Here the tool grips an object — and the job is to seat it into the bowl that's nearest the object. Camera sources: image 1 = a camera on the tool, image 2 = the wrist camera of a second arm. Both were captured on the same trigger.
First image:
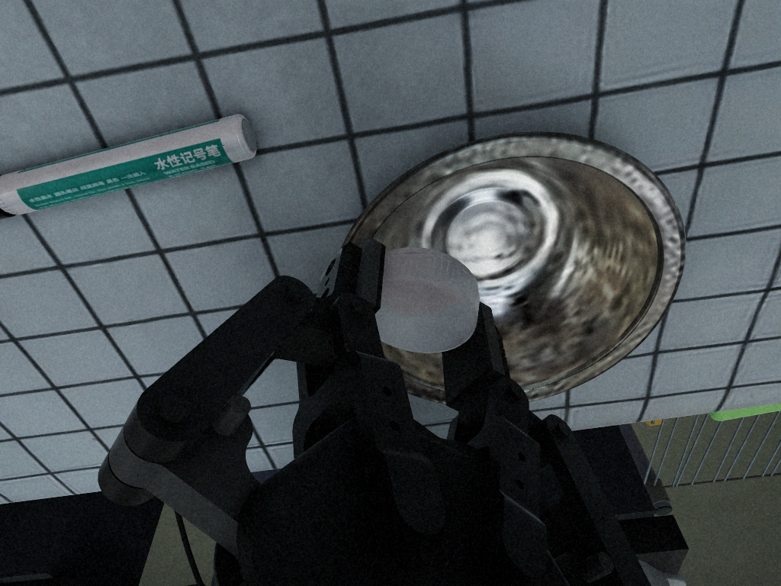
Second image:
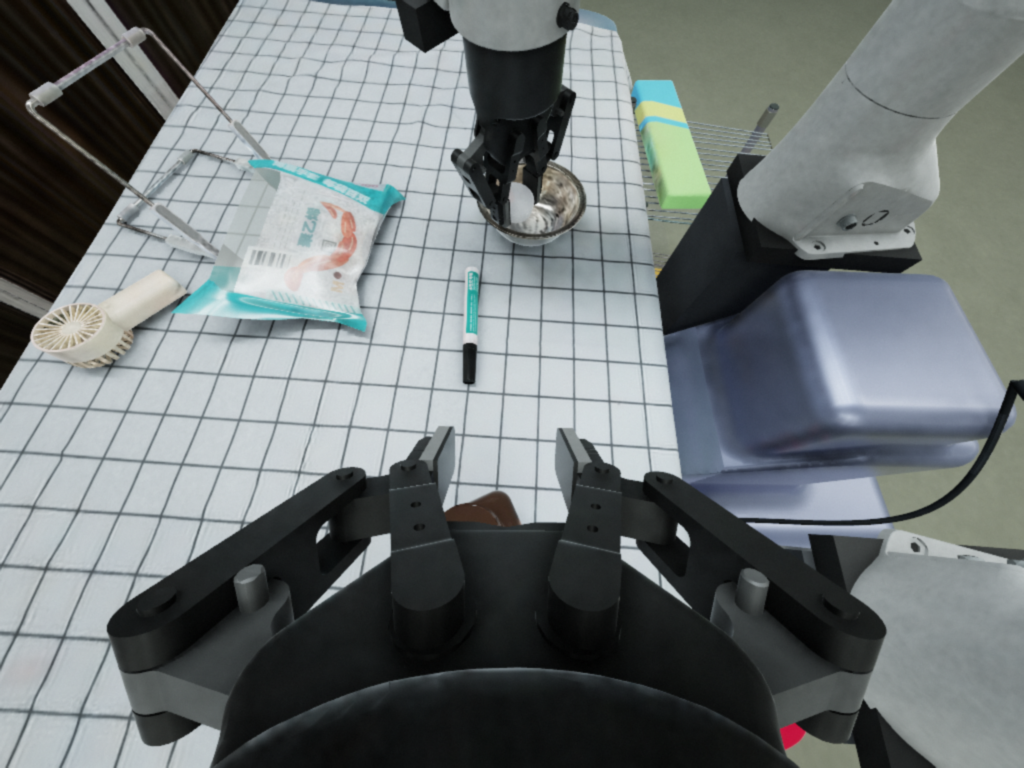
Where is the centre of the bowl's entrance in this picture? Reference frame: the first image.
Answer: (502, 300)

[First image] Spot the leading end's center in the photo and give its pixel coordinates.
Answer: (421, 287)

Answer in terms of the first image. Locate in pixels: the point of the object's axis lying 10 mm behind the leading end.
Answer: (417, 309)

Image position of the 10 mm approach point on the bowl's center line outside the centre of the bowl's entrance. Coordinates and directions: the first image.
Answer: (507, 317)

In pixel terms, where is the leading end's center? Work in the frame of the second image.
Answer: (514, 206)

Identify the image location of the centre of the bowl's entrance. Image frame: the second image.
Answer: (532, 196)

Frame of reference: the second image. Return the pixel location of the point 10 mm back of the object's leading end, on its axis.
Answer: (515, 201)

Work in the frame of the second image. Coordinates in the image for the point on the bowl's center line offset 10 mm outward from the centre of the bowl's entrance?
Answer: (532, 189)

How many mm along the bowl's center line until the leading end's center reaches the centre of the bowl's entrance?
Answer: 10.0 mm

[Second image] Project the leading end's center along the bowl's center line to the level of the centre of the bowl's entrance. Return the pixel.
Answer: (514, 213)

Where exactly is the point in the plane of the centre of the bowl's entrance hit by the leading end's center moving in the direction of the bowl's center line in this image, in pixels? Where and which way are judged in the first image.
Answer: (419, 270)

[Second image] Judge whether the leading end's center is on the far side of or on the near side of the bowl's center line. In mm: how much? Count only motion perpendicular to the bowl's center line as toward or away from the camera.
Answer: 30.6 mm to the near side

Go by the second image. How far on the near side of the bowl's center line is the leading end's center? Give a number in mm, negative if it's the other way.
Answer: +30.6

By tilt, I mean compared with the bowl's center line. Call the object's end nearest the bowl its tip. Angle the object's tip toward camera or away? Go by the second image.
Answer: toward

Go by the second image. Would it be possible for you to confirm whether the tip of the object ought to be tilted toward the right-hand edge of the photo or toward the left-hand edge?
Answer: It ought to be tilted toward the right-hand edge.

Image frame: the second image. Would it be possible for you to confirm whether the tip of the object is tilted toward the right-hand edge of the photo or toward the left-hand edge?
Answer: It is tilted toward the left-hand edge.

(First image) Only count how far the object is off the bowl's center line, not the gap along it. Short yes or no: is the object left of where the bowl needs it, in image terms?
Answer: Yes

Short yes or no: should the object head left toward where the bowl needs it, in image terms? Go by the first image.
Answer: No

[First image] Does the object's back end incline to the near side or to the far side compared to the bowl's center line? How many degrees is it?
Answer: 7° to the far side

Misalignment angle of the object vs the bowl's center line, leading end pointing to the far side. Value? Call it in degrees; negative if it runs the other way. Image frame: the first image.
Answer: -7
